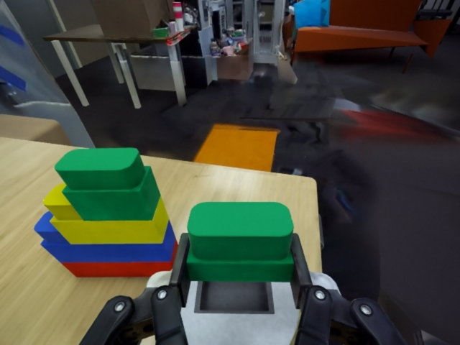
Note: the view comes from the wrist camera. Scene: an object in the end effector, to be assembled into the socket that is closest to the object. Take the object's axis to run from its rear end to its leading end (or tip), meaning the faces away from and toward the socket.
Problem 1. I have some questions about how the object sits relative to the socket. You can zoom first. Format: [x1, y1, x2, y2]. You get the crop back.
[90, 115, 320, 345]
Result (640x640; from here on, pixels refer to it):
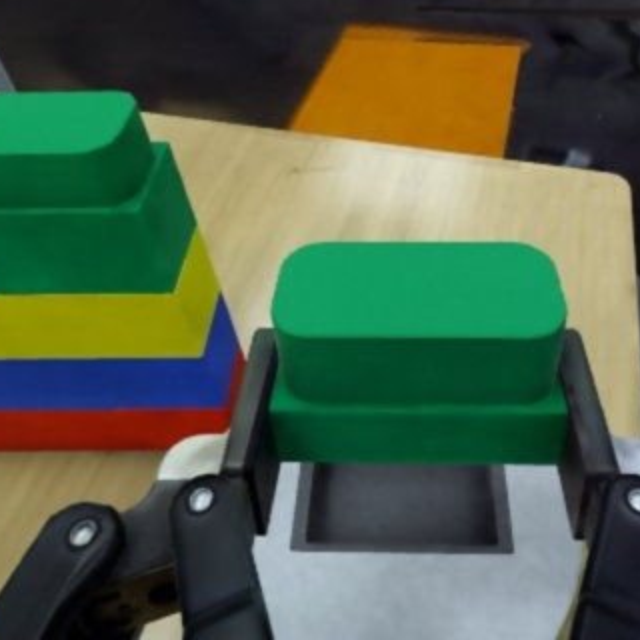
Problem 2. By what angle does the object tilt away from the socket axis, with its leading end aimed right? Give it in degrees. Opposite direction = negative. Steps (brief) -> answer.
Leading end at (417, 403)
30 mm back along its center line: (417, 316)
If it were straight, that would be at (416, 333)
The difference has a component of 1.4 px right
At about 4.67 px/mm, that's 1.4 / 4.67 = 0.3 mm
Its rear end leans asin(0.3 / 30) = 1° that way, so its leading end points left
Answer: -1
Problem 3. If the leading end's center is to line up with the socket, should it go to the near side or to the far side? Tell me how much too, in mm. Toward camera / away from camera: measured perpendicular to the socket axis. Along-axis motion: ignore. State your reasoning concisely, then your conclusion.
Leading end at (417, 403), socket at (401, 491)
Gap along the axis ≈ 92.6 mm
Pushed straight in, it lands at (418, 536)
Its miss has a component of 45.4 px to the near side
Scale that way ≈ 3.11 px/mm
Offset = 45.4 / 3.11 = 14.6 mm
Answer: Far side, 14.6 mm
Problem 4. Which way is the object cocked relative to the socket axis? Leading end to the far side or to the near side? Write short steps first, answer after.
If it were straight, the object would be seen about 27° from end-on
It's seen about 36° from end-on
Its rear end leans 36 - 27 = 9° to the far side, so its leading end points to the near side
Answer: Near side
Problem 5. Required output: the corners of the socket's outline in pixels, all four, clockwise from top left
(316, 443), (488, 444), (498, 545), (305, 543)
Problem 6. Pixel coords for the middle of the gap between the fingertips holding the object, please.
(417, 346)
